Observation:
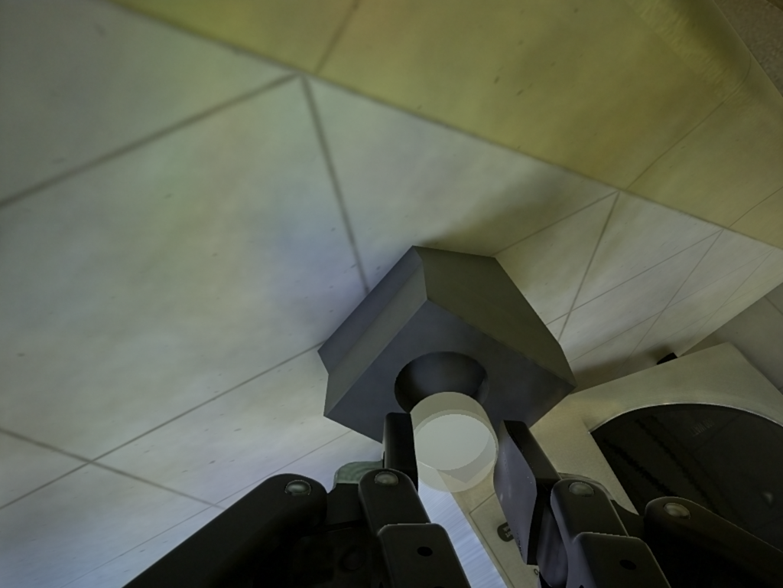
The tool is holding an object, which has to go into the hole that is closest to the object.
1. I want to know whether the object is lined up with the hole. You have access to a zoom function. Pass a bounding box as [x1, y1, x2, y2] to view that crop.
[320, 310, 540, 530]
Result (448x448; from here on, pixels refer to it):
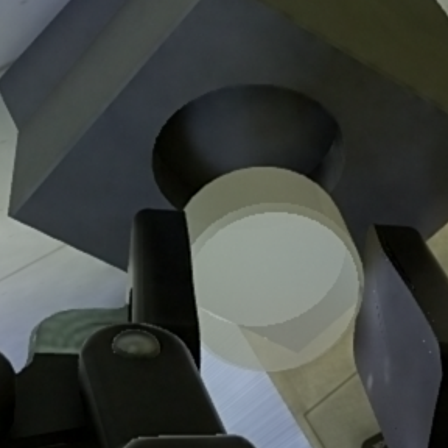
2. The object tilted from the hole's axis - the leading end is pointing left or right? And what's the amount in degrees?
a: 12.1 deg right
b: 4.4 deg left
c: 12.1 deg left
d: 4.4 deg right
b
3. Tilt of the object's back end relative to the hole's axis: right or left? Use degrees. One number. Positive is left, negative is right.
-4.4
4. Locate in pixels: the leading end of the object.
x=259, y=247
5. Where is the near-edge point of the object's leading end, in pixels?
x=246, y=167
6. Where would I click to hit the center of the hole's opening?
x=248, y=160
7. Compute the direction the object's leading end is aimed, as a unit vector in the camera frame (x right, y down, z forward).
[-0.04, -0.25, 0.97]
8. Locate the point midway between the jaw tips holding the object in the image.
x=268, y=276
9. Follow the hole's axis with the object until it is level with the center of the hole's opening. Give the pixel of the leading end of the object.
x=254, y=211
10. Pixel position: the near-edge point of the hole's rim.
x=238, y=84
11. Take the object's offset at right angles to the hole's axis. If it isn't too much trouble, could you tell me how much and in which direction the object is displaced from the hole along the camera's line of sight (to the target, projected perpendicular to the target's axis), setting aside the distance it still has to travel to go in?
11.1 mm away from the camera
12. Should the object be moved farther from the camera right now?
No
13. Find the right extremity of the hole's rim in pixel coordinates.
x=346, y=148
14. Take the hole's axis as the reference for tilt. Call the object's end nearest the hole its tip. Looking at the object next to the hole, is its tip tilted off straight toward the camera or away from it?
Its tip is tilted off away from the camera.
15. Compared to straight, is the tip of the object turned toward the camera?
No
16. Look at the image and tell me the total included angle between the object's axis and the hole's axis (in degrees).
18.4
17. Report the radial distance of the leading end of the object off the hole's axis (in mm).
11.1
